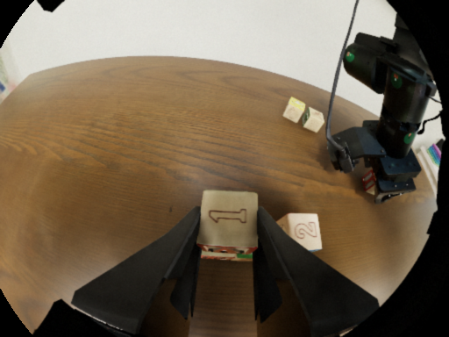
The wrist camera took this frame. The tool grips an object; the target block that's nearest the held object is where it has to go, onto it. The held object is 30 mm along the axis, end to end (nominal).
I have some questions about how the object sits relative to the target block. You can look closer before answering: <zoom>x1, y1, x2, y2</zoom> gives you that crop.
<zoom>160, 200, 260, 300</zoom>
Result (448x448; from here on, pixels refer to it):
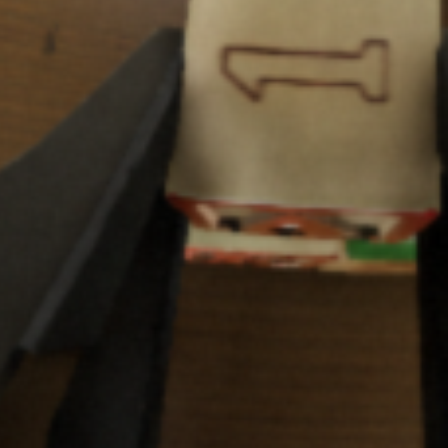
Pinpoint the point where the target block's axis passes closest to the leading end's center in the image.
[291, 135]
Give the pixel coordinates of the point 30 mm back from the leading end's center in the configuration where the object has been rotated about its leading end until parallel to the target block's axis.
[355, 78]
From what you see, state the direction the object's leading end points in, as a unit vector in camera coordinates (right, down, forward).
[0.00, 0.55, 0.83]
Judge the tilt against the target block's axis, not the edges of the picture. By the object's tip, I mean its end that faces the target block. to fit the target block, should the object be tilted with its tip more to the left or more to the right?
left
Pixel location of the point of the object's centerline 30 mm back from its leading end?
[311, 77]
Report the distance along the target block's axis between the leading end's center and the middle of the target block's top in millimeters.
Unclear when looking along the axis: roughly 26 to 42 mm. A look from the side would settle it.
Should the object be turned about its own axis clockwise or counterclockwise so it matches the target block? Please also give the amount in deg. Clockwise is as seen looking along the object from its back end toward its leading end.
Counterclockwise, 1.7°
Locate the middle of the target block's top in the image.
[263, 173]
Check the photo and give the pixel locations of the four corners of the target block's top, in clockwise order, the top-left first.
[191, 86], [343, 100], [340, 258], [177, 247]
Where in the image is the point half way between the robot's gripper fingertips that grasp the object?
[309, 61]
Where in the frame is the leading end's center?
[306, 138]
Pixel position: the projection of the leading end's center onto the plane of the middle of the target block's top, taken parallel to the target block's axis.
[276, 175]
